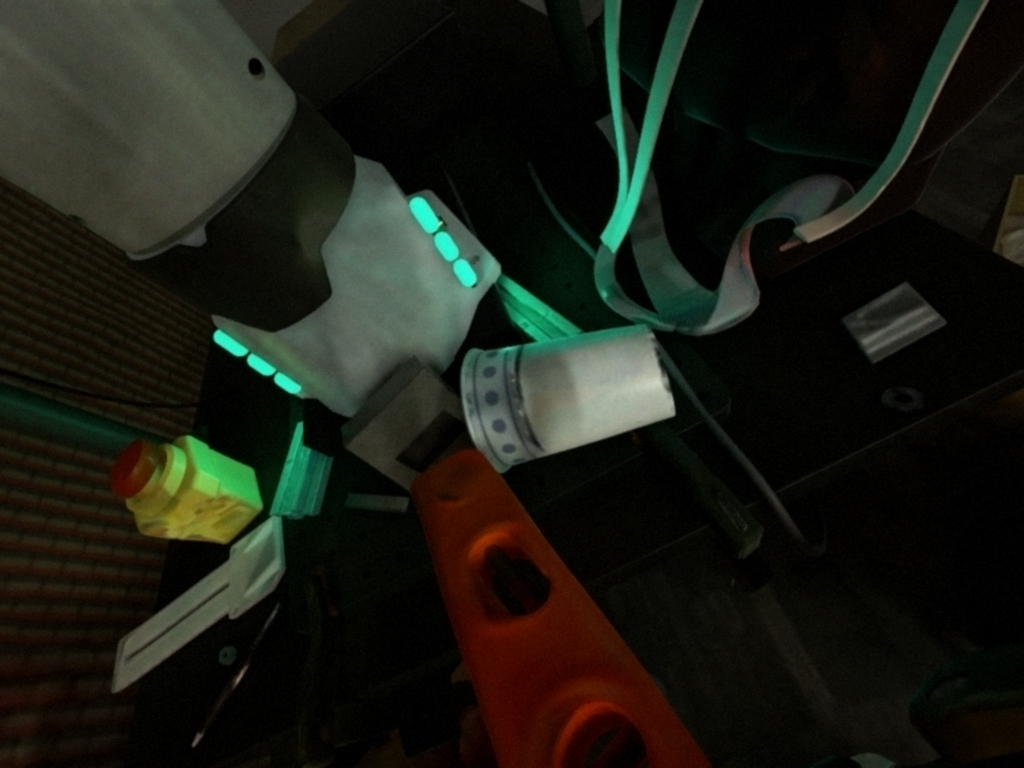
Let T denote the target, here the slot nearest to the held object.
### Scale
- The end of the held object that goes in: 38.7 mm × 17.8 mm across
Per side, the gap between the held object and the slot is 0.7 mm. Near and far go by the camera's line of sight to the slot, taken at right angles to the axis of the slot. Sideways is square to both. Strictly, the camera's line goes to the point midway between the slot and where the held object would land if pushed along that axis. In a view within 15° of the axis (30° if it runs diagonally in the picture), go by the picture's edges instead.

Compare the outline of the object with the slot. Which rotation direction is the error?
Clockwise
